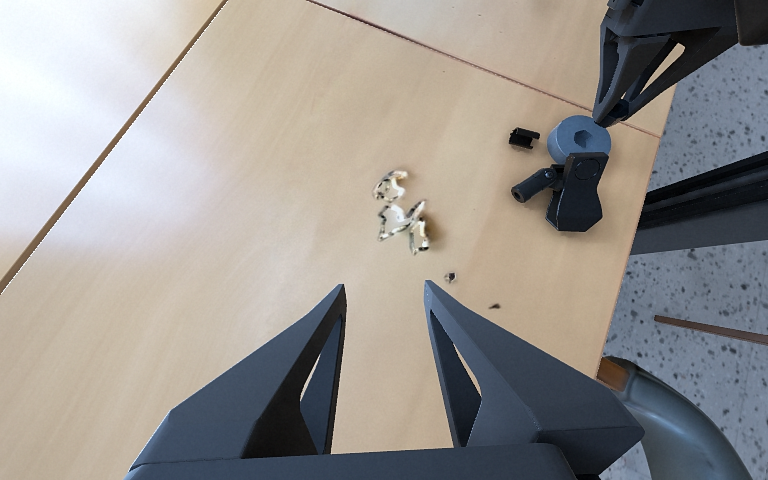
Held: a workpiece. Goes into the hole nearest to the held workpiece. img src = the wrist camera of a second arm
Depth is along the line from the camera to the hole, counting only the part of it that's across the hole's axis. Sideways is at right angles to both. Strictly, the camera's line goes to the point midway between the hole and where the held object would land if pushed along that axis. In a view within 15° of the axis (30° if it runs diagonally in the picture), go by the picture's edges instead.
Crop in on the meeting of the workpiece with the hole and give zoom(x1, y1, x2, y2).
zoom(540, 80, 640, 180)
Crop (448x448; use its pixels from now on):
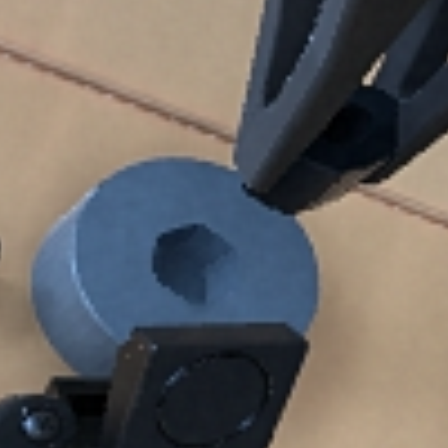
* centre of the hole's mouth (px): (196, 263)
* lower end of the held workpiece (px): (294, 173)
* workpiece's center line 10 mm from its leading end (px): (326, 143)
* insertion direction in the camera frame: [0.00, 0.19, 0.98]
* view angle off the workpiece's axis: 41°
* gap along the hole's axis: 0.0309 m
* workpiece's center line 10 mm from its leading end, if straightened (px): (338, 139)
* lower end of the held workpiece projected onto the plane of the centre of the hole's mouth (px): (177, 259)
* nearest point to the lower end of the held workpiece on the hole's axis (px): (315, 177)
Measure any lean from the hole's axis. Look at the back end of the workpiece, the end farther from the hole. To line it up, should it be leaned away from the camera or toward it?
Away
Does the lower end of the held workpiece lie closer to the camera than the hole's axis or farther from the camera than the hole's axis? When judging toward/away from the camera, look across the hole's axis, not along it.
closer
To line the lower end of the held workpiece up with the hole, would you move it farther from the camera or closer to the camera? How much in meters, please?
0.0030 m farther
